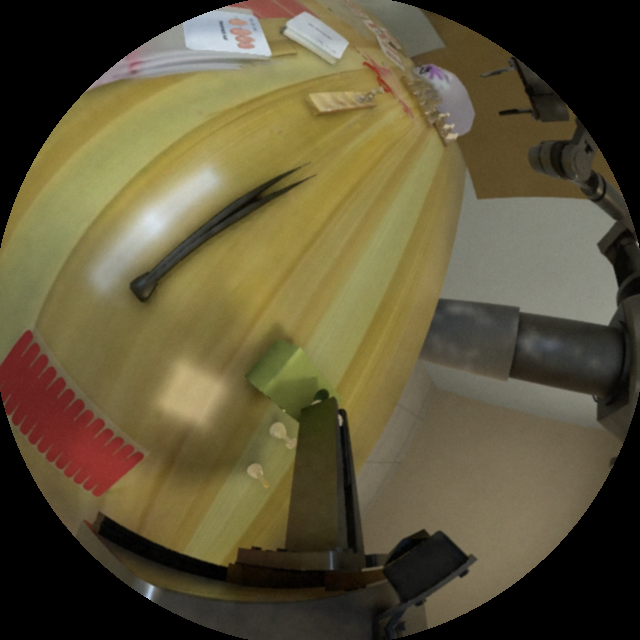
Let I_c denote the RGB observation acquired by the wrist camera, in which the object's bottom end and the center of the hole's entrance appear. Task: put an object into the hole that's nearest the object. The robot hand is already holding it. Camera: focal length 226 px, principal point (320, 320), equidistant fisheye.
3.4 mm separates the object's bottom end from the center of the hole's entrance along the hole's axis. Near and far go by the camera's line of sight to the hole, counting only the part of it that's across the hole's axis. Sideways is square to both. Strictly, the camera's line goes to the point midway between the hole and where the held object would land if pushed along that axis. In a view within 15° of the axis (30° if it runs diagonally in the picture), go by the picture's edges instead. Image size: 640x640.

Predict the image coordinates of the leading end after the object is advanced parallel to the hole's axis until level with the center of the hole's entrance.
(313, 406)

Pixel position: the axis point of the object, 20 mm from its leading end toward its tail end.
(335, 420)

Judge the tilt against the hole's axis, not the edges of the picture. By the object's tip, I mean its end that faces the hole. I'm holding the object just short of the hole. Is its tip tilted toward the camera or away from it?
Away from the camera.

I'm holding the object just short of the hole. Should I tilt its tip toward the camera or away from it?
Toward the camera.

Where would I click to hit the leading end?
(317, 408)

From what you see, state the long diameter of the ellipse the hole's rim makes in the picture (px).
21 px

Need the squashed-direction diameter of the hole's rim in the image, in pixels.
14 px

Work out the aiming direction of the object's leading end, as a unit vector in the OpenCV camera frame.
[-0.56, -0.04, 0.83]

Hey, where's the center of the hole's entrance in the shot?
(321, 398)

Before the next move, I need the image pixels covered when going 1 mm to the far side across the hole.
1.0
